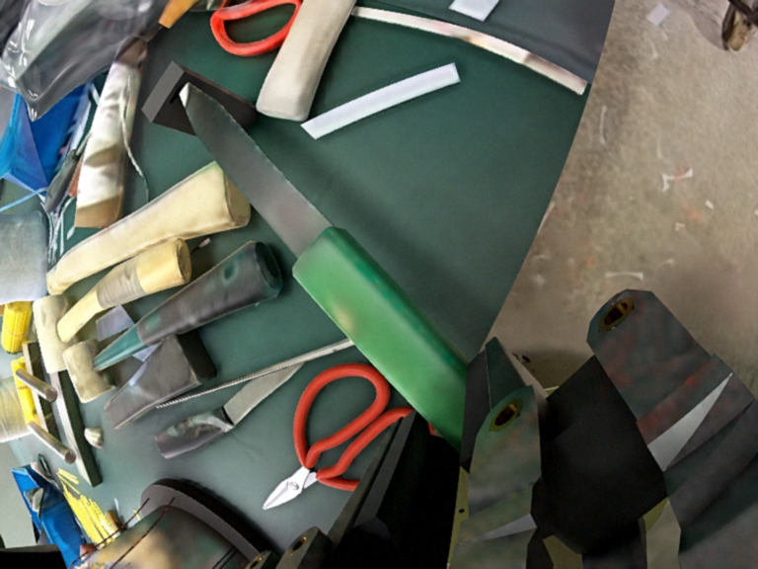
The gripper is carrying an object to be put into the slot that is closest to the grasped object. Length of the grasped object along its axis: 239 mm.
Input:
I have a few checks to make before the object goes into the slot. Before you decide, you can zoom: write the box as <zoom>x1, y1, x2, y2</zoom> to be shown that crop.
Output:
<zoom>160, 50, 260, 150</zoom>
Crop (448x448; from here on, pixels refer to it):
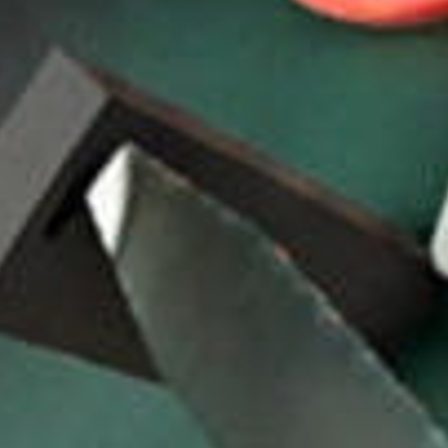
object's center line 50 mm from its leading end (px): (292, 371)
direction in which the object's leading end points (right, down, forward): [-0.68, -0.71, 0.18]
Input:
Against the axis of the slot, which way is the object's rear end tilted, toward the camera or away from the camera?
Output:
toward
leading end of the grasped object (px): (110, 171)
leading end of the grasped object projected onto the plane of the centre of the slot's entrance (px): (101, 162)
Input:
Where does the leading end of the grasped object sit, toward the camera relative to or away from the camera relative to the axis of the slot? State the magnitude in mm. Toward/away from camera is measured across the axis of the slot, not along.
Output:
toward, 1.1 mm
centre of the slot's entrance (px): (75, 196)
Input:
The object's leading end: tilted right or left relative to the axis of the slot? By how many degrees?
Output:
right, 1°
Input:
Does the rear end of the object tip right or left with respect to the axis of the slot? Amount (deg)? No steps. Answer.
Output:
left, 1°
